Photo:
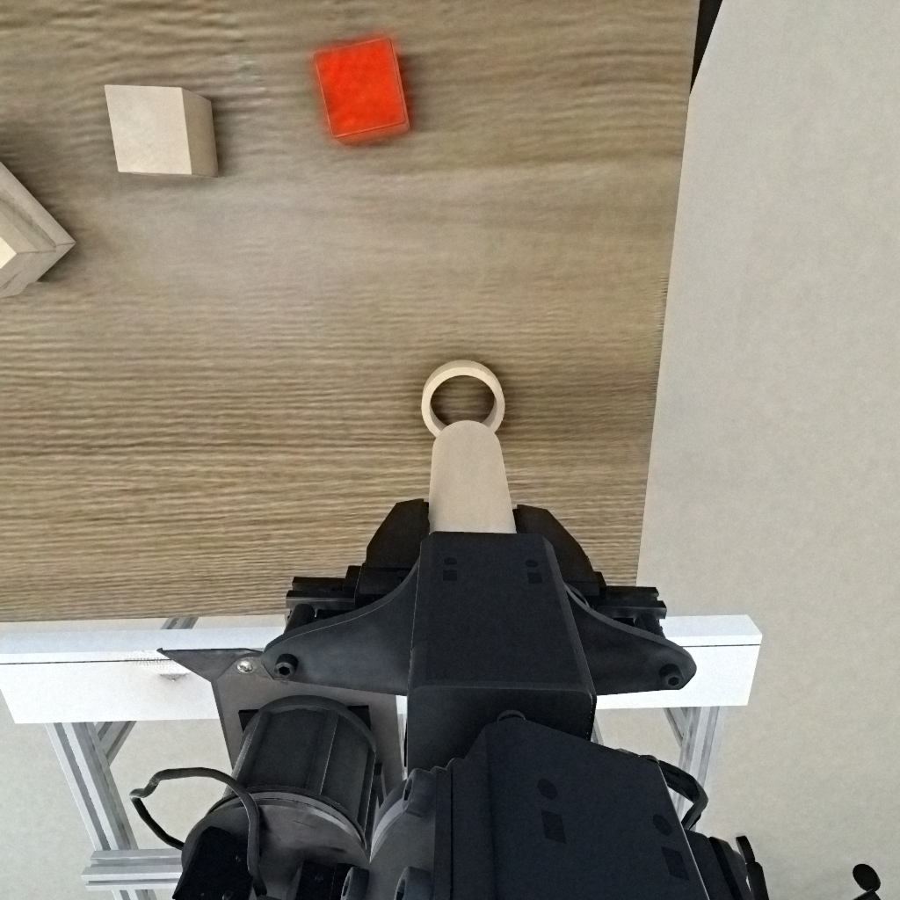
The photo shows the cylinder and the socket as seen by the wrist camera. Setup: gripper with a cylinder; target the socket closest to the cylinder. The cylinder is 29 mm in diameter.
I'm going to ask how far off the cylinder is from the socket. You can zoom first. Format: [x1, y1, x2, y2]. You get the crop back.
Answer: [320, 330, 550, 560]
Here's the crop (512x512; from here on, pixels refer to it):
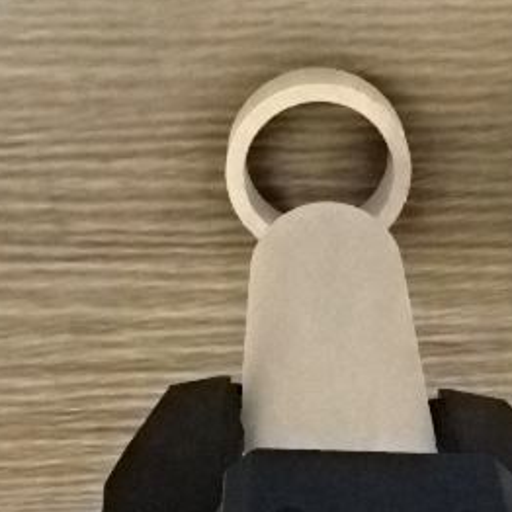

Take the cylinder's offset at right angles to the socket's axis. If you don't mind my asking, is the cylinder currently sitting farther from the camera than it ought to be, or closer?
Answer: farther

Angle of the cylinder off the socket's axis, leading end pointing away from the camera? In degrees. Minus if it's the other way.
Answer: -1

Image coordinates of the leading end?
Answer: (326, 272)

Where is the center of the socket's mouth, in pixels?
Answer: (318, 174)

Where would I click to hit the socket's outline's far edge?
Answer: (324, 243)

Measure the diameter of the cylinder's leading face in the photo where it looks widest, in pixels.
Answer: 152

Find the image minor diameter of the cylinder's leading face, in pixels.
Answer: 138

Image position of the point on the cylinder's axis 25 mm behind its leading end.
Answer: (329, 330)

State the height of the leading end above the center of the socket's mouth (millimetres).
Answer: 43

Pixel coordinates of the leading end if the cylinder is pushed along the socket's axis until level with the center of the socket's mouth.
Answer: (319, 197)

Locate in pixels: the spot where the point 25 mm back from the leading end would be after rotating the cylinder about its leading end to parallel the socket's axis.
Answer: (331, 328)
